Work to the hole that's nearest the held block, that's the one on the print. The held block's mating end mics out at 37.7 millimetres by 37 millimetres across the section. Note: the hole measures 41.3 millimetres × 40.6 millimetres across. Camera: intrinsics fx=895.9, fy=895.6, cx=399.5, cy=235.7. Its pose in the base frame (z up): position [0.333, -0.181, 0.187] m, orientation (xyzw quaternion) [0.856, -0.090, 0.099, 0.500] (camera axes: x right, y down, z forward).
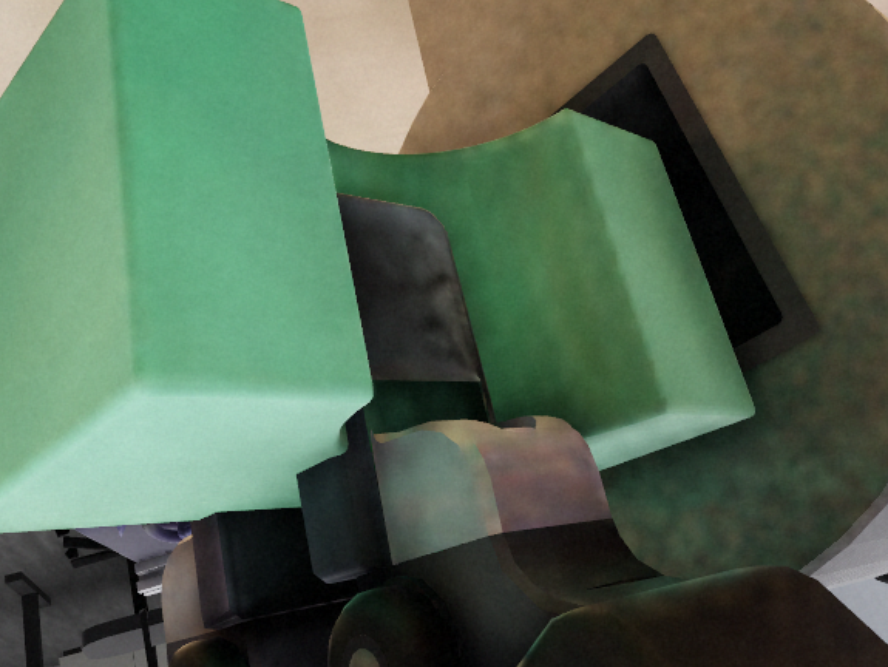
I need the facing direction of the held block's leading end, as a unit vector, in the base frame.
[0.73, -0.68, 0.00]
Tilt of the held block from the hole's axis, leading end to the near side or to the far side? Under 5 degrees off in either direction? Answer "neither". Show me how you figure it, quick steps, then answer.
Leading end at [585, 325]
50 mm back along its center line: [273, 284]
If it were straight, that would be at [278, 281]
The difference has a component of 4.5 px to the far side
At about 5.84 px/mm, that's 4.5 / 5.84 = 0.8 mm
Its rear end leans asin(0.8 / 50) = 1° that way, so its leading end points to the near side
Final answer: neither
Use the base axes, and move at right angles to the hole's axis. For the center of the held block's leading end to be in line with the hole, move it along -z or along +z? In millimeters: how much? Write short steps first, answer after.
Move toward the bottom of the picture ≈ -8.4 mm, along [-0.43, -0.44, 0.79]
Move to the far side ≈ 3.4 mm, along [-0.55, -0.57, -0.61]
z: -8.4 × 0.79 + 3.4 × -0.61 = -8.7 mm
Final answer: -z, 8.7 mm
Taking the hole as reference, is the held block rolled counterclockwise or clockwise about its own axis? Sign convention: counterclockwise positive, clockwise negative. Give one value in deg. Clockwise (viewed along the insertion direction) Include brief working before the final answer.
Across its leading end, its midline runs from [549, 205] to [627, 462]
Matched to the hole, that would run from [538, 213] to [639, 456]
So it's rolled about 6° clockwise
Final answer: -6
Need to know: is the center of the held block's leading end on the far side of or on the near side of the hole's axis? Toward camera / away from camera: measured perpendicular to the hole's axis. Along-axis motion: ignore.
near side
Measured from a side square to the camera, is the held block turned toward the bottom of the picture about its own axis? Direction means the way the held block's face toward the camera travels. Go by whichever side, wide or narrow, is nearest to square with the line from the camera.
no
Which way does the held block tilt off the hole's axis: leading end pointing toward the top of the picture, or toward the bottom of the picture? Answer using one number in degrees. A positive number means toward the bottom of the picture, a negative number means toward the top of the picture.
0
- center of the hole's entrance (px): [586, 263]
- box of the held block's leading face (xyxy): [459, 138, 760, 500]
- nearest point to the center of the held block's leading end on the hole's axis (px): [576, 261]
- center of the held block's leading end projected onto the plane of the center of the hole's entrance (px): [595, 327]
